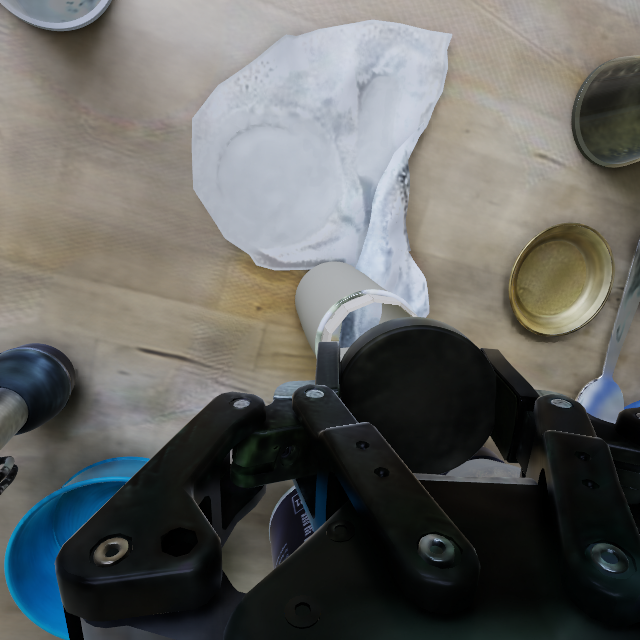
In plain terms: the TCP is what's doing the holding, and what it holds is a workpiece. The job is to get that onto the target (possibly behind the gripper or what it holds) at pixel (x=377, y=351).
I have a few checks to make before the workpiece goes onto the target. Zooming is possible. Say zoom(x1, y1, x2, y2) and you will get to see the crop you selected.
zoom(280, 260, 510, 490)
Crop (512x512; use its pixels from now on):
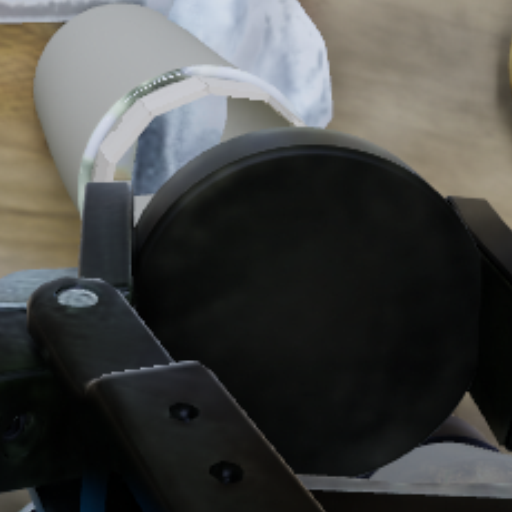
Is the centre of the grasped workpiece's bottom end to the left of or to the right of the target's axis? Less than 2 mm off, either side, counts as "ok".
ok
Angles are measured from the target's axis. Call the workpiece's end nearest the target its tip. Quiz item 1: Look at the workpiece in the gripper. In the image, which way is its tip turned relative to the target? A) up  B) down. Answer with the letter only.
B
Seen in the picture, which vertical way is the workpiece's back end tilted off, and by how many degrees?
Up, 3°
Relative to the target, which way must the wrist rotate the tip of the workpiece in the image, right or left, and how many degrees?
Left, 10 degrees
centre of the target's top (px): (217, 203)
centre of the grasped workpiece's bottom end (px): (289, 288)
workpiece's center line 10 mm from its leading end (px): (302, 314)
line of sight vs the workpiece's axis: 23°
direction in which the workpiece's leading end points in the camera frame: [0.01, -0.21, 0.98]
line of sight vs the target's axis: 25°
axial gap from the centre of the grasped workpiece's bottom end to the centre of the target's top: 39.3 mm
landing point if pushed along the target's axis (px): (214, 205)
